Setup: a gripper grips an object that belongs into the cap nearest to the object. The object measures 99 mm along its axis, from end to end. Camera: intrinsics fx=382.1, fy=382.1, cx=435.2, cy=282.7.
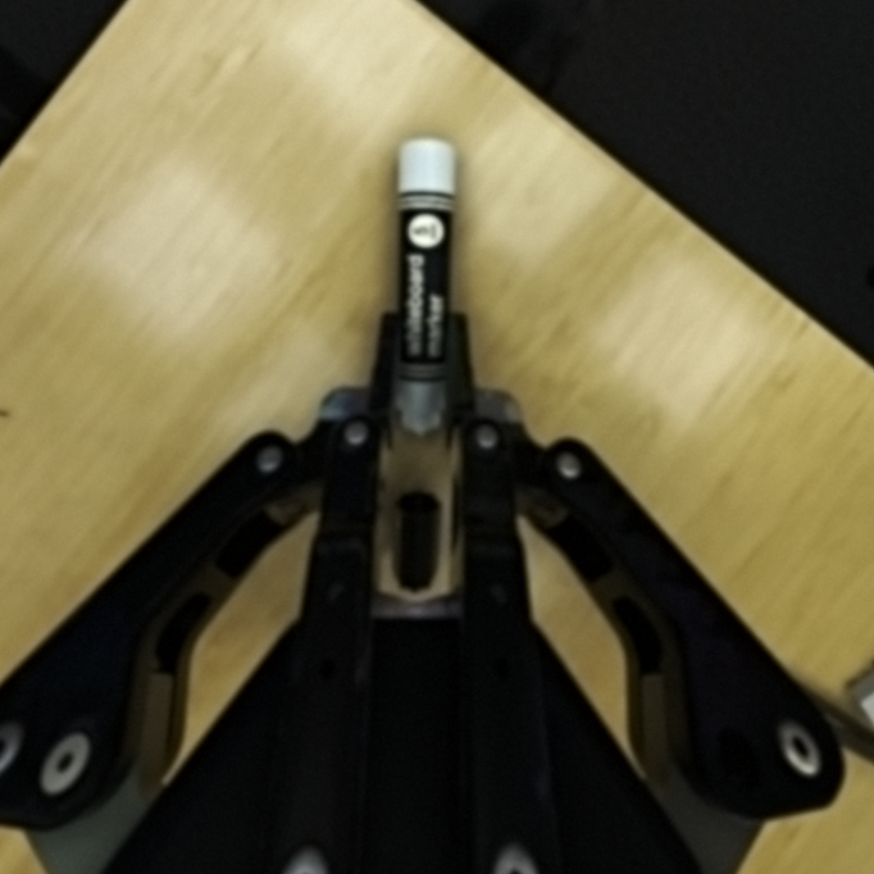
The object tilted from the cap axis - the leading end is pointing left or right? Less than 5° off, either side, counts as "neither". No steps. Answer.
neither
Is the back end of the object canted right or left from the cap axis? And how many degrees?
left, 1°
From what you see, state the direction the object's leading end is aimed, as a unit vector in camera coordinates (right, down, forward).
[-0.03, 1.00, 0.03]
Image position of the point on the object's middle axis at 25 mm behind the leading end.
(422, 363)
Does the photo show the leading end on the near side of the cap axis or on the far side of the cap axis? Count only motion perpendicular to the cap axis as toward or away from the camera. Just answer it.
far side
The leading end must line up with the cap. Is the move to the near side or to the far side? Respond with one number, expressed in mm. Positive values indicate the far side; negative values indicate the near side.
-1.5
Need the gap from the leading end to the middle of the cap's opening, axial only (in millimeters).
23.2 mm
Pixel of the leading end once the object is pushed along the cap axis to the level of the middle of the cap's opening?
(417, 500)
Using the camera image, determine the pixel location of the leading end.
(420, 435)
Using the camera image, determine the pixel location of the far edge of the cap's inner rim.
(418, 492)
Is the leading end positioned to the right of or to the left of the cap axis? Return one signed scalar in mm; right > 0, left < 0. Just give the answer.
-0.1
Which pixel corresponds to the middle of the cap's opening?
(417, 503)
